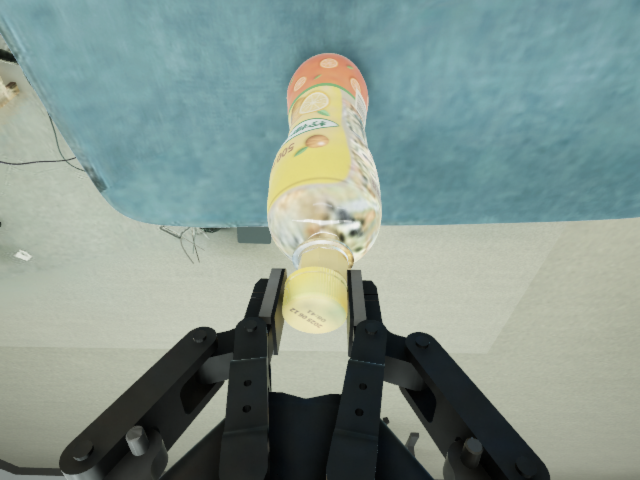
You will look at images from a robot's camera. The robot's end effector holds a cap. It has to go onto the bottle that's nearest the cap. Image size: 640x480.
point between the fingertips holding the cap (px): x=316, y=291
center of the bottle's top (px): x=322, y=283
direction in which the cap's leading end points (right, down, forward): [0.04, -0.67, 0.74]
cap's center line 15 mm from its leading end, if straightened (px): x=314, y=314
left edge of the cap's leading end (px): x=284, y=286
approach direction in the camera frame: [0.03, -0.72, 0.69]
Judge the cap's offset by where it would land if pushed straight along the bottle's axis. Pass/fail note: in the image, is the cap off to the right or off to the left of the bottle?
Off to the left
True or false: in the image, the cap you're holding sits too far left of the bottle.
True
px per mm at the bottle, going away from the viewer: 1.2
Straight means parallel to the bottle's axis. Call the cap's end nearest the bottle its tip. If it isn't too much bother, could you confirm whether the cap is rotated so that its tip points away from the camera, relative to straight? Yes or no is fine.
Yes
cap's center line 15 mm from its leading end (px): x=314, y=313
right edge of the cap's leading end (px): x=347, y=289
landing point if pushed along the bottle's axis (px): x=316, y=283
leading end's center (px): x=316, y=288
